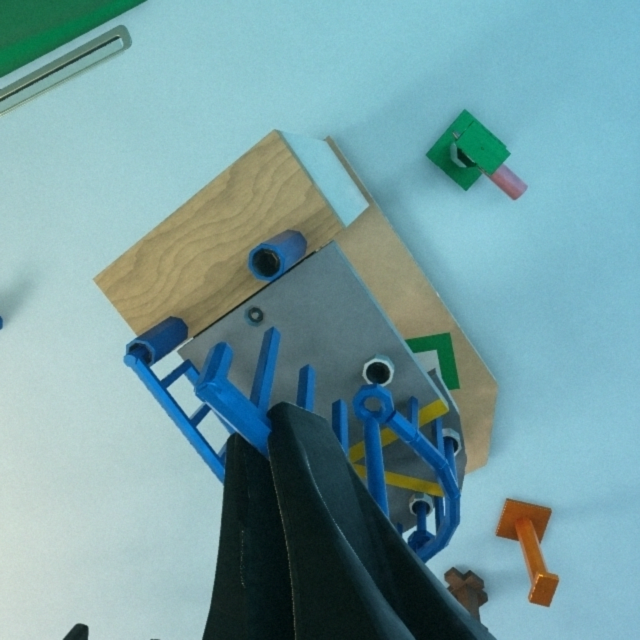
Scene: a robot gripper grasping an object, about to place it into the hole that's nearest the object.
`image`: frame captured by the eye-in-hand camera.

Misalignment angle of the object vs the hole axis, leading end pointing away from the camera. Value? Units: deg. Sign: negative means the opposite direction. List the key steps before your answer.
If it were straight, the object would be seen about 28° from end-on
It's seen about 41° from end-on
Its rear end leans 41 - 28 = 13° away from the camera, so its leading end points toward the camera
=> -13
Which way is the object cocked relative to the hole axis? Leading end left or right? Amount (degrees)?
10° left
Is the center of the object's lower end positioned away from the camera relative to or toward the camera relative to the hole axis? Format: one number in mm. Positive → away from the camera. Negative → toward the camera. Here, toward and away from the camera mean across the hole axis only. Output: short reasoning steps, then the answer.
Leading end at (370, 418), hole at (372, 406)
Gap along the axis ≈ 13.7 mm
Pushed straight in, it lands at (372, 403)
Its miss has a component of 3.8 px toward the camera
Scale that way ≈ 2.23 px/mm
Offset = 3.8 / 2.23 = 1.7 mm
=> -1.7
